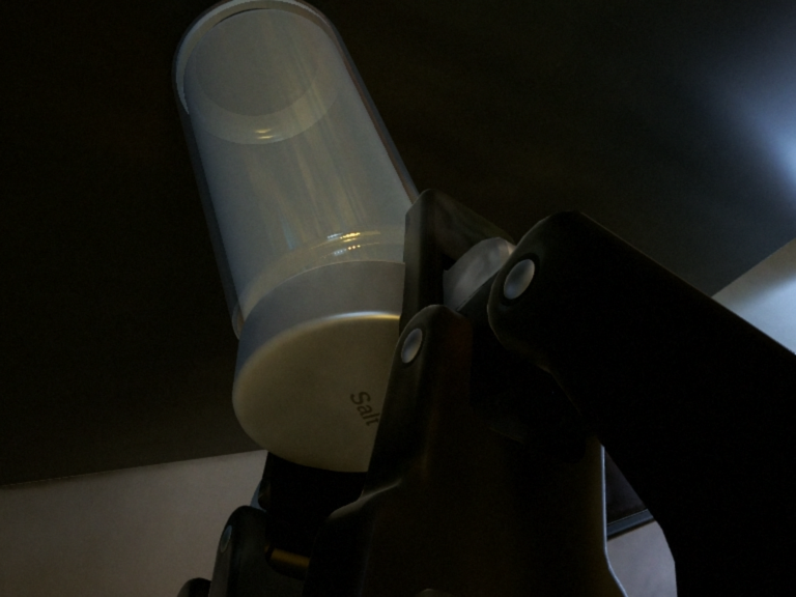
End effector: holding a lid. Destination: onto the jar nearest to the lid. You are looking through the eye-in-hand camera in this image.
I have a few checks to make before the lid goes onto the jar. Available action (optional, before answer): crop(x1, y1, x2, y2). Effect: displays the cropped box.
crop(120, 70, 580, 530)
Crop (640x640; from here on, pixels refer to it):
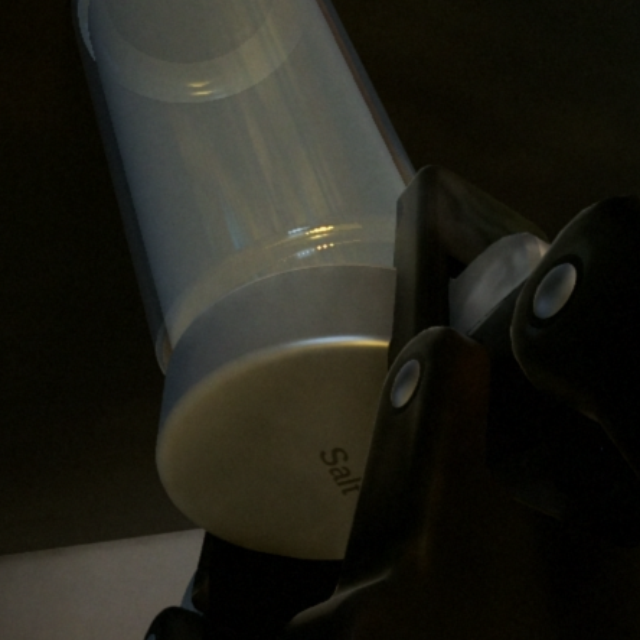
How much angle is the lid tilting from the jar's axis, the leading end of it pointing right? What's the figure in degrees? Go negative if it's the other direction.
12.4
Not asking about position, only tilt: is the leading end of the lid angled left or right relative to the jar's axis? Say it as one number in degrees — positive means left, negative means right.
-12.4
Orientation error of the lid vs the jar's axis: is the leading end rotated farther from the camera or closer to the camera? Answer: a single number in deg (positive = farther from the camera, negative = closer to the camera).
16.7
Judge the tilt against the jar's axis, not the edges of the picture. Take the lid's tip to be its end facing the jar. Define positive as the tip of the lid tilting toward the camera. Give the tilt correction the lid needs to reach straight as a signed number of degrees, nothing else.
16.7
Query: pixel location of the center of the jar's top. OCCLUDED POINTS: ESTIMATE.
(319, 333)
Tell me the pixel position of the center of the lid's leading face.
(337, 387)
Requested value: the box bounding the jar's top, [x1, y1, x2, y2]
[166, 234, 458, 411]
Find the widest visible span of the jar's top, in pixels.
307 px
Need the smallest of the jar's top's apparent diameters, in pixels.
151 px
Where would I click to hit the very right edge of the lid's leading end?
(502, 354)
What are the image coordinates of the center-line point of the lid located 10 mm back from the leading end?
(341, 448)
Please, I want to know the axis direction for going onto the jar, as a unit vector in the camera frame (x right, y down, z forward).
[-0.34, -0.81, 0.48]
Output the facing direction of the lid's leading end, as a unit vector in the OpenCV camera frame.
[-0.09, -0.70, 0.71]
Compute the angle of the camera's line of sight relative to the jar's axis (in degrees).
60.7°
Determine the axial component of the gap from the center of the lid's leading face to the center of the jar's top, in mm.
8.8 mm
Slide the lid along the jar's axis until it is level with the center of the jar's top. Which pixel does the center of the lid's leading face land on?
(317, 333)
